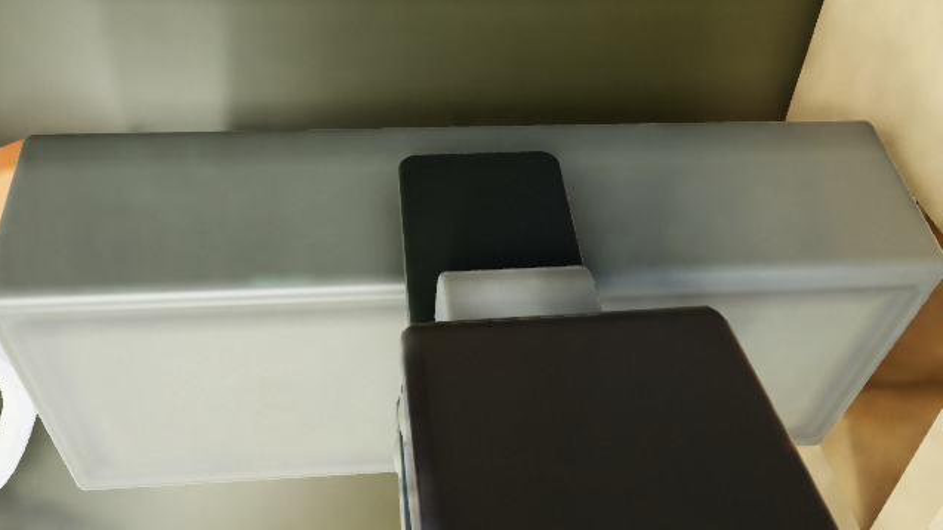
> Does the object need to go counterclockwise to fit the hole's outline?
Yes
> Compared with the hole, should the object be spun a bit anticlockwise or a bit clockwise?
anticlockwise
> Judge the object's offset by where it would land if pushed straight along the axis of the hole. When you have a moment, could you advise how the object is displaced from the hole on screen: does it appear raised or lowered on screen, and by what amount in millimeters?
Raised, 10.7 mm
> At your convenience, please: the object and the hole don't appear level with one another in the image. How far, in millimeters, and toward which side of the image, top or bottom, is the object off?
Toward the top, 10.7 mm
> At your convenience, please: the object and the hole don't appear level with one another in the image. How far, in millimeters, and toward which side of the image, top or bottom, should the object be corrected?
Toward the bottom, 10.7 mm
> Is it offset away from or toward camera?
Away
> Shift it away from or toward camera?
Toward
